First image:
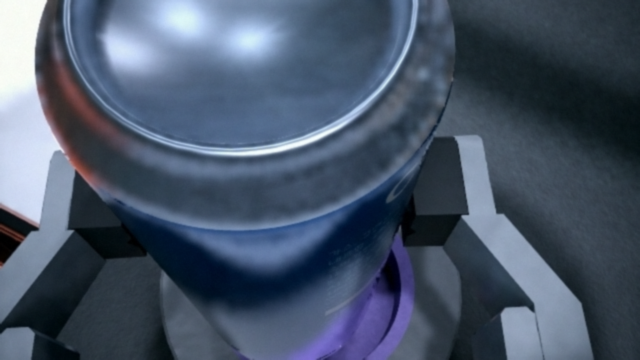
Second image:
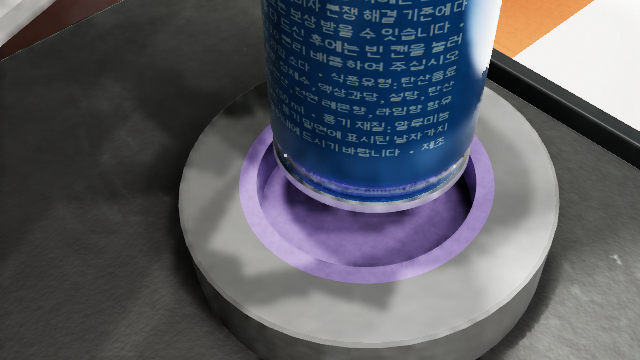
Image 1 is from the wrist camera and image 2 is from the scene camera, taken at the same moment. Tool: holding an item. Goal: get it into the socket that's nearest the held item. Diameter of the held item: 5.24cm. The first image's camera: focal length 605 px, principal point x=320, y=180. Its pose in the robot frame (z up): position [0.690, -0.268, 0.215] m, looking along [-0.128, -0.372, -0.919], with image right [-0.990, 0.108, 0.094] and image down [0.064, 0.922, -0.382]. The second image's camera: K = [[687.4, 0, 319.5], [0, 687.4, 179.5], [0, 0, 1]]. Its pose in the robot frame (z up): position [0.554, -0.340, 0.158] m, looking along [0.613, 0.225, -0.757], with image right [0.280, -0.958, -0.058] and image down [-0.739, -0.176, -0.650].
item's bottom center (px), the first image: x=288, y=283
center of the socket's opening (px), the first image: x=314, y=281
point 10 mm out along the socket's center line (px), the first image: x=316, y=274
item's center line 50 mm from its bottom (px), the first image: x=279, y=231
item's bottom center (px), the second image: x=370, y=141
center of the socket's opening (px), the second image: x=365, y=175
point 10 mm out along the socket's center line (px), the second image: x=364, y=148
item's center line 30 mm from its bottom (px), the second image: x=376, y=46
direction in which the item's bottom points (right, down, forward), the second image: [0.01, 0.70, 0.71]
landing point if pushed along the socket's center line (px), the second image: x=370, y=151
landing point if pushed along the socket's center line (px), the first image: x=287, y=285

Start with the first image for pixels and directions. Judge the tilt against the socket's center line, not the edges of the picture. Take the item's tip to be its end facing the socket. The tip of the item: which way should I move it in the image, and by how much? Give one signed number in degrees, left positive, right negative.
5°

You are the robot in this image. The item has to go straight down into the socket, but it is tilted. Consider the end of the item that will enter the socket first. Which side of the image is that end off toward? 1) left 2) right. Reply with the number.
2

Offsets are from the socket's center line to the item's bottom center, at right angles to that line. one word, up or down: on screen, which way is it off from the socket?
down

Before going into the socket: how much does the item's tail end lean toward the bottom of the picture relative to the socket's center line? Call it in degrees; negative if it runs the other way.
-1

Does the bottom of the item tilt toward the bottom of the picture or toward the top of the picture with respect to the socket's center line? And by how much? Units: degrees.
down, 1°

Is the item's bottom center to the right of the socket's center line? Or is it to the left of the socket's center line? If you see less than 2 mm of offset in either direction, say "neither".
left

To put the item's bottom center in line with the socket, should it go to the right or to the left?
right
